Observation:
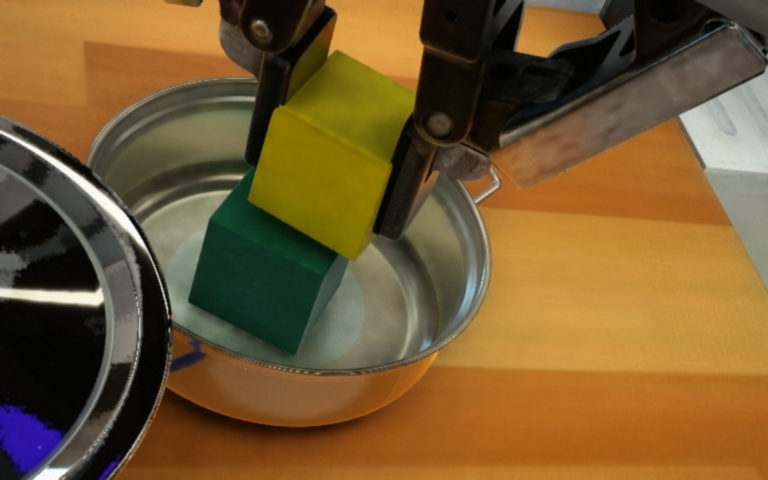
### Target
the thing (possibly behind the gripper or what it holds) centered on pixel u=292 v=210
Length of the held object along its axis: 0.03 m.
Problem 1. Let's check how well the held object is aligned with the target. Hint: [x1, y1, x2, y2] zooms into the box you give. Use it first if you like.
[210, 0, 620, 410]
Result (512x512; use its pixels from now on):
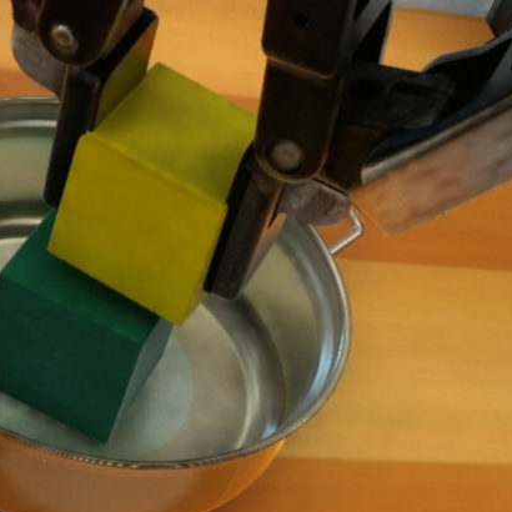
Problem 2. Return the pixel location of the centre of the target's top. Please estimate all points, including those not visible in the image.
(103,263)
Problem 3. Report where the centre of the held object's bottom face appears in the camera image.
(148,250)
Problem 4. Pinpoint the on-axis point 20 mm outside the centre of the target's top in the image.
(128,184)
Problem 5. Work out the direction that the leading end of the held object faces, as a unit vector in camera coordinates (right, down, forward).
[-0.28, 0.70, 0.66]
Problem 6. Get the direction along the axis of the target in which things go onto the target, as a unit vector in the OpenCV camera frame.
[-0.28, 0.69, 0.66]
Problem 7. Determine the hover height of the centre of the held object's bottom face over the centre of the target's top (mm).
4
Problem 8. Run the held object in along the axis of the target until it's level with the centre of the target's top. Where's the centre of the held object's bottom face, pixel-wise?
(144,264)
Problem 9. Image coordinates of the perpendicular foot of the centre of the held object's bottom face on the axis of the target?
(107,249)
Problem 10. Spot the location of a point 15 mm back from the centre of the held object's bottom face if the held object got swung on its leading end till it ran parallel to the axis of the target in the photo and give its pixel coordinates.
(169,192)
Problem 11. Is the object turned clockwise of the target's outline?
Yes.
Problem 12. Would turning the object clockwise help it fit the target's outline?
No.
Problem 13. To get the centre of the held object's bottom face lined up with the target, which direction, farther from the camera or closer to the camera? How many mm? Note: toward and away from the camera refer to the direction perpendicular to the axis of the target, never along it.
4 mm closer
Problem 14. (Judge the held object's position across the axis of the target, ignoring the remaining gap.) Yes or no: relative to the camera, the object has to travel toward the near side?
Yes
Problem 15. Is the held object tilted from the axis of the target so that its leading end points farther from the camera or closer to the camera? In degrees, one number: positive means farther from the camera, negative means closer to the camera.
0
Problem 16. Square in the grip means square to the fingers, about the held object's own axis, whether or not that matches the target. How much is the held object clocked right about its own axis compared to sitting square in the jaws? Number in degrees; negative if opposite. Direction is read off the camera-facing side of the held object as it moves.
-3
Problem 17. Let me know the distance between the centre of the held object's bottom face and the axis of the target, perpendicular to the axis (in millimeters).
8
